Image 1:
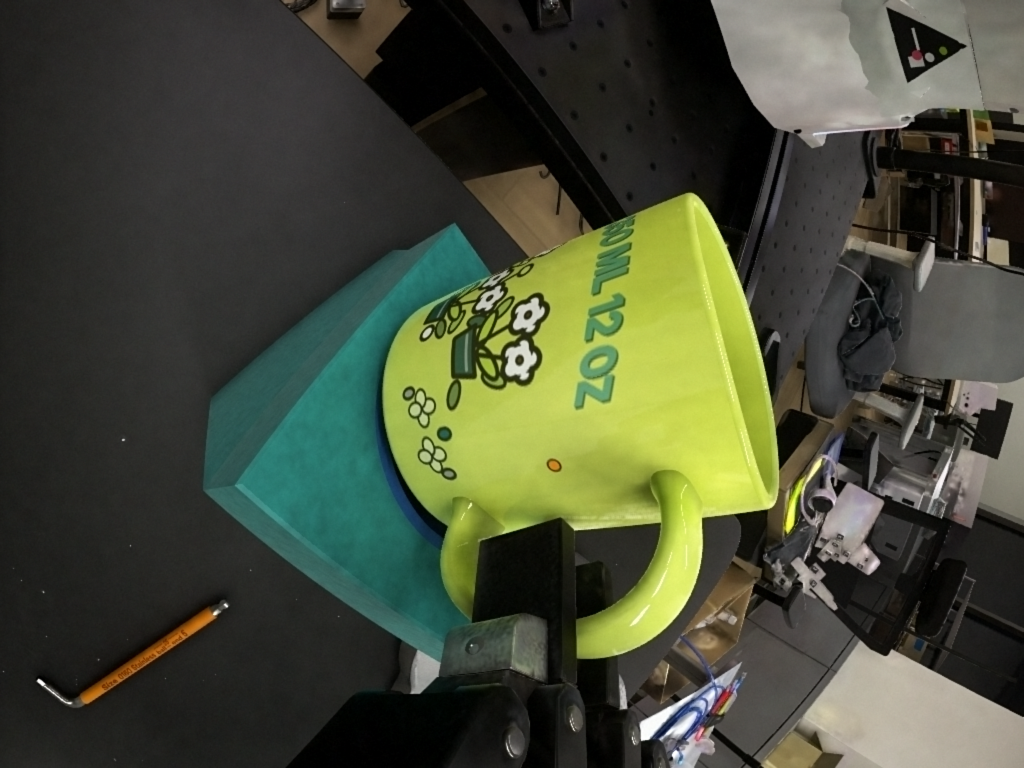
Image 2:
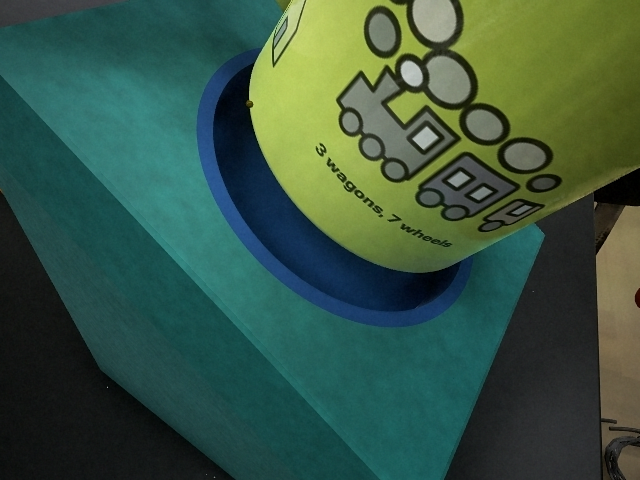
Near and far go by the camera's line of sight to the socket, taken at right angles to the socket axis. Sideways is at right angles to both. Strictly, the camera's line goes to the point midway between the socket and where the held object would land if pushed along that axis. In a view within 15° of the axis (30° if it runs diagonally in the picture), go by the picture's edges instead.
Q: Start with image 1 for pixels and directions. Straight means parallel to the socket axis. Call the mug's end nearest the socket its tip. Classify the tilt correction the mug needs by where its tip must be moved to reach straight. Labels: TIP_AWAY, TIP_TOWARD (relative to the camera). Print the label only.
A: TIP_AWAY

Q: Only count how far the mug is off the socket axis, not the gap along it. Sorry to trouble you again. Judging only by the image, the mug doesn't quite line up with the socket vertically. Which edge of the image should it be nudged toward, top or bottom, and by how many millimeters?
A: Bottom, 6.5 mm

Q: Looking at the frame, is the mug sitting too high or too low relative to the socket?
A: Too high

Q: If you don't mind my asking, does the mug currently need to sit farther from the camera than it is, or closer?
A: farther

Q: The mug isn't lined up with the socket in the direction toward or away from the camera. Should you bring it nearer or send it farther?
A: Farther
